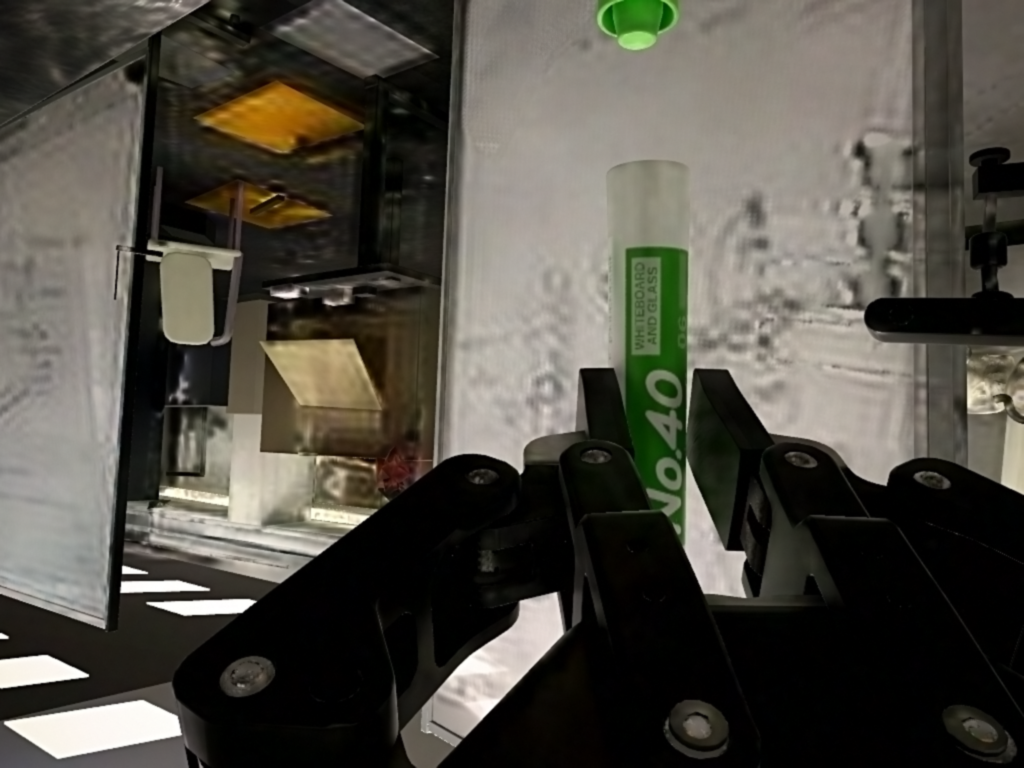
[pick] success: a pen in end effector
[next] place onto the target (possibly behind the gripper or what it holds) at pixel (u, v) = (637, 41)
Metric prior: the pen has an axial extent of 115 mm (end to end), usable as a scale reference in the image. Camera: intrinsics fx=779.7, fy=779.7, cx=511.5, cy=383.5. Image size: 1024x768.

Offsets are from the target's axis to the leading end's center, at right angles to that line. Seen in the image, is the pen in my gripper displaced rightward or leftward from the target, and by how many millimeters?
Rightward, 3.1 mm

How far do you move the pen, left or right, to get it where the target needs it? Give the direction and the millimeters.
3.1 mm left

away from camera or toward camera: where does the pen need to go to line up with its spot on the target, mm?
away from camera, 5.2 mm

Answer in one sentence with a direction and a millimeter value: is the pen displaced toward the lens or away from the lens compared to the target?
It is displaced 5.2 mm toward the lens.

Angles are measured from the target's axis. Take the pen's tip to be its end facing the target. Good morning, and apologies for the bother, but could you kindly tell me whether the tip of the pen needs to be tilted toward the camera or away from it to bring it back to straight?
Away

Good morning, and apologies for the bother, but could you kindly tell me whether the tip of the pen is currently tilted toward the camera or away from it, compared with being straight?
Toward

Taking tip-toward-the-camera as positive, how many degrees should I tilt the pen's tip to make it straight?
-4 degrees
